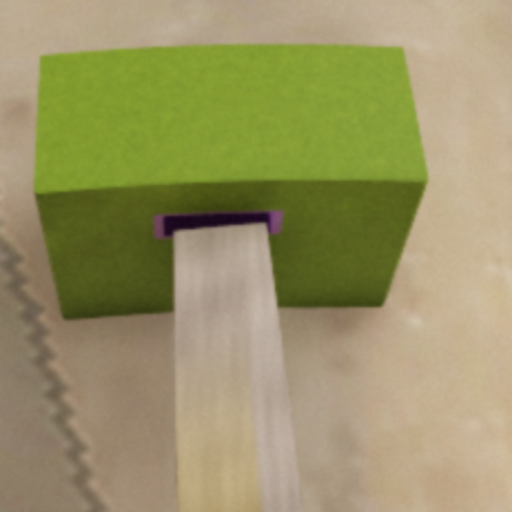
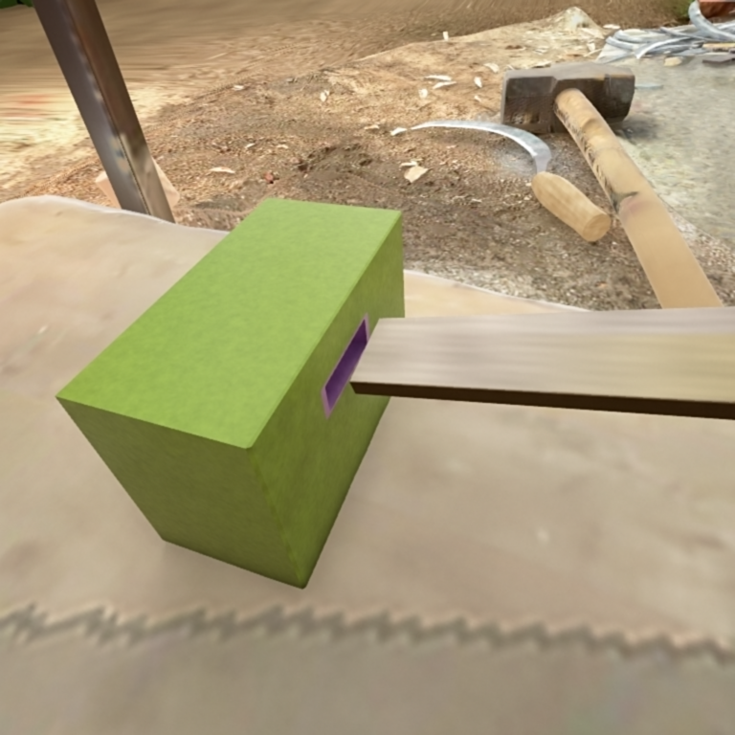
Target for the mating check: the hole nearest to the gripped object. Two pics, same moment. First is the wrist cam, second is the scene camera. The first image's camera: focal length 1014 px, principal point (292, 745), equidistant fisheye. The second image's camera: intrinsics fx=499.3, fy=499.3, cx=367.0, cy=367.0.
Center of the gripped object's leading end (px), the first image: (220, 233)
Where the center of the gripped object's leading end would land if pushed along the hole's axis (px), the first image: (219, 214)
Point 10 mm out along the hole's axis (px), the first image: (220, 258)
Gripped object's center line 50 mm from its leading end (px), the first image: (231, 398)
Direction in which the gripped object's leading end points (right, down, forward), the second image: [-0.88, -0.03, 0.47]
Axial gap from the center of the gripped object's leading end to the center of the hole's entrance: 6 mm
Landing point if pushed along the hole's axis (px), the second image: (346, 350)

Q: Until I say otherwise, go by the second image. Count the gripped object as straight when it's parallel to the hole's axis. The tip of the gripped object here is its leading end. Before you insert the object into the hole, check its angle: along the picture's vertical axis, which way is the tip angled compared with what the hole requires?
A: Down

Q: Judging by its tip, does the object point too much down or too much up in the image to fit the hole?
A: down
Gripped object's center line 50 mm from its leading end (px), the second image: (597, 358)
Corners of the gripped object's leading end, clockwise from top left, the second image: (378, 317), (384, 331), (356, 394), (348, 380)
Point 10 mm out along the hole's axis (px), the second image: (386, 370)

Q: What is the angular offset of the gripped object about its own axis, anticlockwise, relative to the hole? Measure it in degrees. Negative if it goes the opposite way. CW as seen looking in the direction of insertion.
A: 5

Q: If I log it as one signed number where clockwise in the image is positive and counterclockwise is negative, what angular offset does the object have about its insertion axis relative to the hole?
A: -5°
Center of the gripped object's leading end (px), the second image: (367, 354)

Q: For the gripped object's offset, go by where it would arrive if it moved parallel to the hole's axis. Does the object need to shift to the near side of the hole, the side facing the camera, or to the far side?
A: far
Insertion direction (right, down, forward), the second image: [-0.94, -0.19, 0.30]
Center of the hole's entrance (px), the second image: (348, 363)
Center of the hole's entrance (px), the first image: (218, 224)

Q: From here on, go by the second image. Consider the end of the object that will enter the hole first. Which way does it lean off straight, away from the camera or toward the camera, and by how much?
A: Away from the camera, 11°

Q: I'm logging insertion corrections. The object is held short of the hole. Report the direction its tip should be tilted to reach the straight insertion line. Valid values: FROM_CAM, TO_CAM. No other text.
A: TO_CAM

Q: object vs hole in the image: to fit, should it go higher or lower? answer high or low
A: low

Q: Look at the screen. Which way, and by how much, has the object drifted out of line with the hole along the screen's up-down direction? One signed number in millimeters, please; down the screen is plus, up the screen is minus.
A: -3 mm
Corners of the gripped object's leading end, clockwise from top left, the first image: (173, 230), (266, 222), (267, 237), (175, 245)

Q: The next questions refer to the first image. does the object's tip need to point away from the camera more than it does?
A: no

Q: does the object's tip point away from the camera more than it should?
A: yes
